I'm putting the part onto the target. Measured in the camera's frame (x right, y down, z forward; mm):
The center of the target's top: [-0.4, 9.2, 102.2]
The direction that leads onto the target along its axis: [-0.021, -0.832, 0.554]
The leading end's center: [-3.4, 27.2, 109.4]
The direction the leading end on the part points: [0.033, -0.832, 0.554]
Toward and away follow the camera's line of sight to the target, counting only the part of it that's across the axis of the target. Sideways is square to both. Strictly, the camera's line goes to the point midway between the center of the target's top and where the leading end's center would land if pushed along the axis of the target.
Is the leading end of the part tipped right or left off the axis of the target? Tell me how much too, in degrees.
3° right
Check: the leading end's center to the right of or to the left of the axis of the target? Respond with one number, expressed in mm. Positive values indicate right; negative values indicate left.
-3.1
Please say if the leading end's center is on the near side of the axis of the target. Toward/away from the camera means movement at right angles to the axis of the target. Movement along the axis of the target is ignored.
No
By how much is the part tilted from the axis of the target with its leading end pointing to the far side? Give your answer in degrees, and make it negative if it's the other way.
0
